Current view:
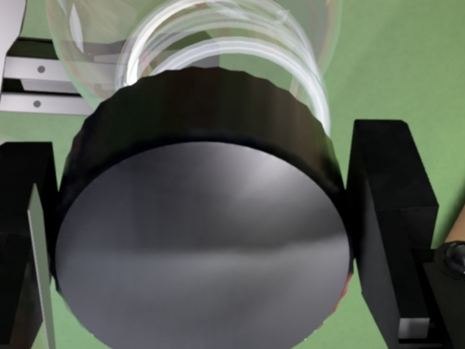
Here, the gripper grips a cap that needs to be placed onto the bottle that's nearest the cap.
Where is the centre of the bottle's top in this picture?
(231, 137)

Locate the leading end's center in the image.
(202, 189)

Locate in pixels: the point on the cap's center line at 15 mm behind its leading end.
(202, 253)

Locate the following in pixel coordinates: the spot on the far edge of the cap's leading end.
(229, 293)

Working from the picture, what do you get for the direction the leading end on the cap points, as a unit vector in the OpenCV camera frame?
[-0.03, -0.53, 0.84]

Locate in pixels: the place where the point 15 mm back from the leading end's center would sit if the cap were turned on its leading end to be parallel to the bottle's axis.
(214, 247)

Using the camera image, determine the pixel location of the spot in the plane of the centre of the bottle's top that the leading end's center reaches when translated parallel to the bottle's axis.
(192, 139)

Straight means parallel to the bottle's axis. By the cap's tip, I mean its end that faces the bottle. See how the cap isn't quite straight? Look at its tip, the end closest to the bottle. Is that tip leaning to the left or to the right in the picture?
Right

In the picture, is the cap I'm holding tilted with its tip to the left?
No

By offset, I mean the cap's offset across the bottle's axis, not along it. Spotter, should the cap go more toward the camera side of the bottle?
No

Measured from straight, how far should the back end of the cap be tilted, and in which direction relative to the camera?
3°, toward the camera

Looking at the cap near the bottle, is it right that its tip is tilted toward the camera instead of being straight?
Yes

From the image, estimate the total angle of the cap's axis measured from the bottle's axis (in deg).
7°
